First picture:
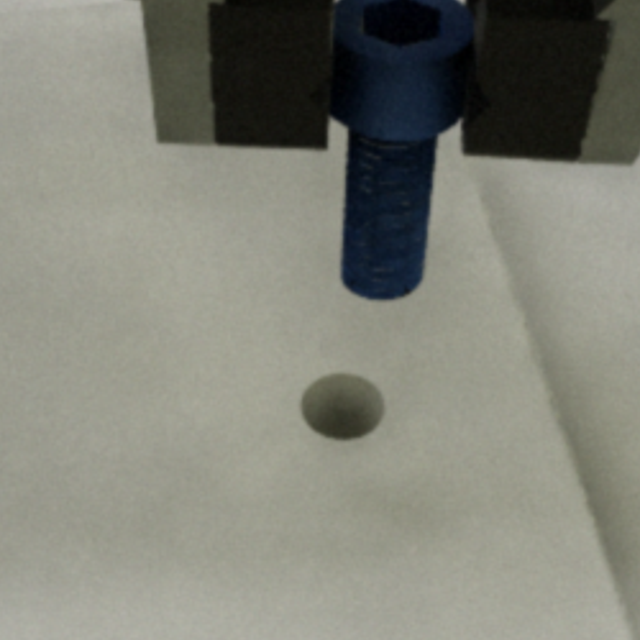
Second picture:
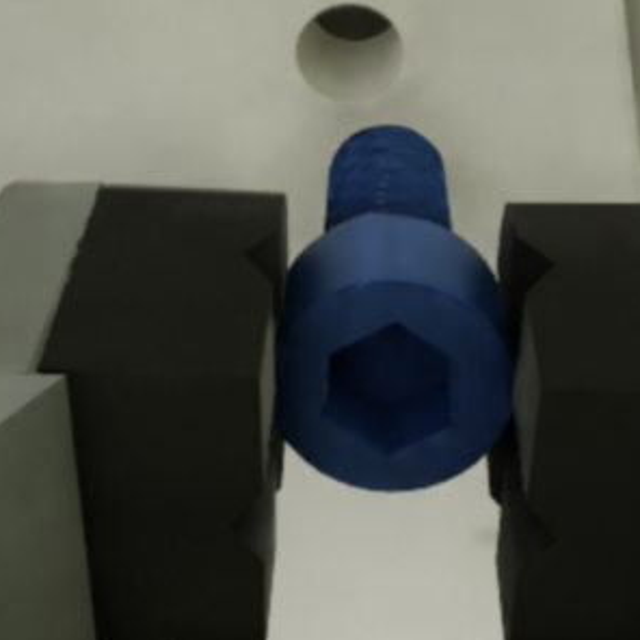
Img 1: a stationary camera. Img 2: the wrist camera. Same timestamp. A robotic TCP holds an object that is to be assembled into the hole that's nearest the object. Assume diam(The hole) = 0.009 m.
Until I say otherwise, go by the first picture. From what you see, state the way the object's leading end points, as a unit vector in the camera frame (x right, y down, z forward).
[-0.03, 0.68, 0.73]
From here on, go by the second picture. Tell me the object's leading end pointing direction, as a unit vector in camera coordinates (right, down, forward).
[0.04, -0.36, 0.93]
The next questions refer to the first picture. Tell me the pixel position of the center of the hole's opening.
(342, 405)
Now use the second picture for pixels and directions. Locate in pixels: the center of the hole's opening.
(350, 55)
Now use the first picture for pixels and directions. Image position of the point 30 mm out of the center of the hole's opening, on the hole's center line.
(350, 208)
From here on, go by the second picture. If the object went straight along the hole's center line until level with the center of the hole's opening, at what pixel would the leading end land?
(388, 54)
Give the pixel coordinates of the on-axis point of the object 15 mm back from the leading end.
(388, 272)
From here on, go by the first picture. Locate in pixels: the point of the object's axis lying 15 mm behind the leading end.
(391, 148)
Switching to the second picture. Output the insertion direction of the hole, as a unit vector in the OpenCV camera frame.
[0.05, -0.46, 0.89]
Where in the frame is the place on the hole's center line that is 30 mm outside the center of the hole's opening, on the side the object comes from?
(334, 243)
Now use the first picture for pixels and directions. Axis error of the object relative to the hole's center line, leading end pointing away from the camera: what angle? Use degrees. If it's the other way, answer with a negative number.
-6
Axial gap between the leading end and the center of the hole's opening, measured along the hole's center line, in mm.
21.0 mm
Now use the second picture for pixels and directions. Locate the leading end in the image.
(386, 174)
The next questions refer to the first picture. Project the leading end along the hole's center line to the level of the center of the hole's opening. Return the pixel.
(372, 404)
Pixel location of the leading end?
(381, 273)
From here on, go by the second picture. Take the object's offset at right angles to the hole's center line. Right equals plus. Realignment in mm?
-3.3 mm
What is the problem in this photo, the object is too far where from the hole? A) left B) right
B
